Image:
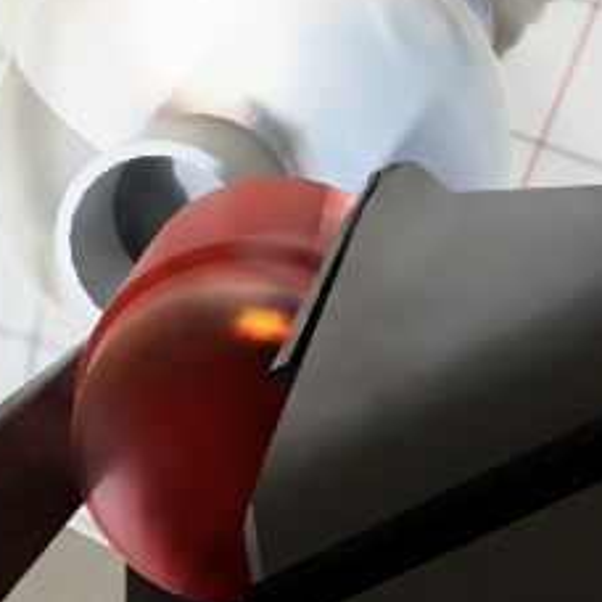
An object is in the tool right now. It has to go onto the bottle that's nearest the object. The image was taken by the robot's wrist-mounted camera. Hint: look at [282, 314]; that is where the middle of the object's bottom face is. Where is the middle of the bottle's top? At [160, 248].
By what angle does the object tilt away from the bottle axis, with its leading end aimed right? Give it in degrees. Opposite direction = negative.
-5

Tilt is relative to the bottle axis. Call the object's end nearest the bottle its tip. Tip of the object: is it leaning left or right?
Left.

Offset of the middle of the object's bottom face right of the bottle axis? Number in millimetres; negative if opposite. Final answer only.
13.8

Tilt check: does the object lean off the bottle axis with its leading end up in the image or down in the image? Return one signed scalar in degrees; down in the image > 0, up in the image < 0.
-1

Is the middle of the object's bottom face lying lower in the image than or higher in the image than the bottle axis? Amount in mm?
lower, 4.1 mm

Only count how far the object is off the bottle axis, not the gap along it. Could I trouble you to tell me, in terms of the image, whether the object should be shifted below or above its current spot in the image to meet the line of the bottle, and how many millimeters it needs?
Above, 4.1 mm

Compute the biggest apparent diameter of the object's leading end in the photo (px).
294 px

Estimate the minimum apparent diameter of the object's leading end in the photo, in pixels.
273 px

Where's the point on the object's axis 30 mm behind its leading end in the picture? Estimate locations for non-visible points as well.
[240, 466]

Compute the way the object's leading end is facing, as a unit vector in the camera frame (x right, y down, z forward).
[0.09, -0.26, 0.96]

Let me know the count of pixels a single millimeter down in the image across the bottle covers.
9.5

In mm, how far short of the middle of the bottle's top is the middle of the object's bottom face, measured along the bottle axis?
6.3 mm

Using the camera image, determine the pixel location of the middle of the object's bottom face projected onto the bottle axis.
[141, 265]

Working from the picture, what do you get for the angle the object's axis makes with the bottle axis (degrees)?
5 deg
